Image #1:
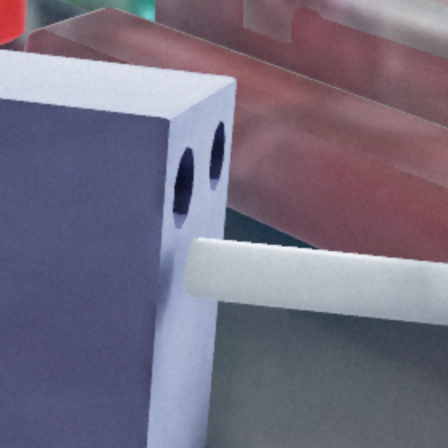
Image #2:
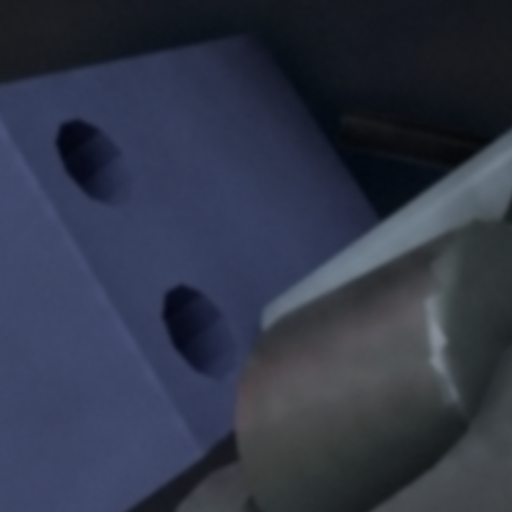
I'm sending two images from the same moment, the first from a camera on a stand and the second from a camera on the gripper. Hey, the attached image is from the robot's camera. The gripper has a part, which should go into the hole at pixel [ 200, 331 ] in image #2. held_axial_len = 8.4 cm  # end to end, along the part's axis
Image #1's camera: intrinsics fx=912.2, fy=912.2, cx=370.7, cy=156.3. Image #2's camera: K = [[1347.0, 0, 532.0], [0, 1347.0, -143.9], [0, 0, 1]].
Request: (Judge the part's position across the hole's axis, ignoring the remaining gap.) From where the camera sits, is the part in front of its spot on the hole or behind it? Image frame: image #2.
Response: behind

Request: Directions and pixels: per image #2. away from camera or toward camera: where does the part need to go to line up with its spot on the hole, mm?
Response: toward camera, 7.1 mm

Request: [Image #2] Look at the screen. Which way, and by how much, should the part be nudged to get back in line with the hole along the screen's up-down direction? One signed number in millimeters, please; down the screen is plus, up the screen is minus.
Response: -4.8 mm

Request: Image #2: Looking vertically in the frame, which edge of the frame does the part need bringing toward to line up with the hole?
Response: The top edge

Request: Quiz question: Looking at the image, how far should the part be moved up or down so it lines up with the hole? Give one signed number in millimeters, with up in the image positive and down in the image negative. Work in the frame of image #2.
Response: +4.8 mm
